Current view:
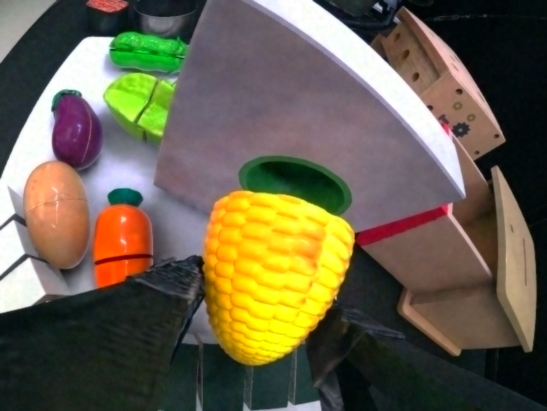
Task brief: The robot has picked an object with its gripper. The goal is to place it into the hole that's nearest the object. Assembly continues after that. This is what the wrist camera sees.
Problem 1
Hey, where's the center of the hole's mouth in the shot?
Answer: [293, 193]
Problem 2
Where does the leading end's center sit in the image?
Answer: [282, 229]
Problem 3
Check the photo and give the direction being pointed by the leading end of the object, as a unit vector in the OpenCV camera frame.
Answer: [0.25, -0.85, 0.46]
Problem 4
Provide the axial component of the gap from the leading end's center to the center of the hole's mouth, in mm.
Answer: 25.9 mm
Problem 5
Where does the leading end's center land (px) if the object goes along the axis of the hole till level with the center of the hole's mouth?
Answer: [301, 160]
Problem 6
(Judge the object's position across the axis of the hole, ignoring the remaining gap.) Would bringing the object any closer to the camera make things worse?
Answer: Yes
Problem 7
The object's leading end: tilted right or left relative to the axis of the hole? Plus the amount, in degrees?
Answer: left, 1 degree
